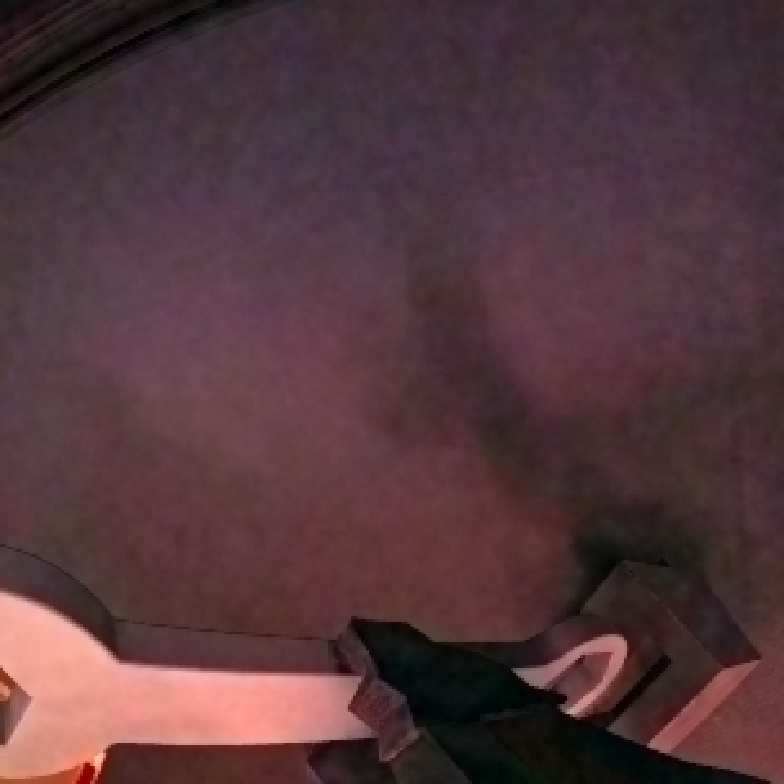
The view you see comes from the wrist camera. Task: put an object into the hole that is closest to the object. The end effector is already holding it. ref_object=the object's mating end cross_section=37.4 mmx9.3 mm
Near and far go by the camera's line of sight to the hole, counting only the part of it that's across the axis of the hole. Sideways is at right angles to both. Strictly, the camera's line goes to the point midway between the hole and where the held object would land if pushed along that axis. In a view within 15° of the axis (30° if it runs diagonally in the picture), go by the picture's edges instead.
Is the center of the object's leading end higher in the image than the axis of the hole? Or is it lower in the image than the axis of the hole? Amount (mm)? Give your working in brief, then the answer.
Leading end at [602, 670], hole at [619, 692]
Gap along the axis ≈ 7.3 mm
Pushed straight in, it lands at [615, 668]
Its miss has a component of 24.8 px up in the image
Scale that way ≈ 3.25 px/mm
Offset = 24.8 / 3.25 = 7.6 mm
Answer: 7.6 mm higher
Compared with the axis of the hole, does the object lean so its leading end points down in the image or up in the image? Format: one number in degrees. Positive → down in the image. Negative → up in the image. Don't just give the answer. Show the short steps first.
Leading end at [602, 670]
50 mm back along its center line: [476, 683]
If it were straight, that would be at [483, 682]
The difference has a component of 0.6 px down in the image
At about 4.35 px/mm, that's 0.6 / 4.35 = 0.1 mm
Its rear end leans asin(0.1 / 50) = 0° that way
Answer: 0
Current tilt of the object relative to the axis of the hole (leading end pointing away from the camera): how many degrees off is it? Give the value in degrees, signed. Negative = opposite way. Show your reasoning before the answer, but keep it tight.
Leading end at [602, 670]
50 mm back along its center line: [476, 683]
If it were straight, that would be at [483, 682]
The difference has a component of 7.6 px farther from the camera
At about 3.21 px/mm, that's 7.6 / 3.21 = 2.4 mm
Its rear end leans asin(2.4 / 50) = 3° that way, so its leading end points closer to the camera
Answer: -3
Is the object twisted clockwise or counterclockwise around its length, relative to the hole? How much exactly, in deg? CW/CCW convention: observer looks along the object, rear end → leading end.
4° counterclockwise
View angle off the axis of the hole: 31°
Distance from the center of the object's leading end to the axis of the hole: 7.6 mm
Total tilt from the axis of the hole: 3°
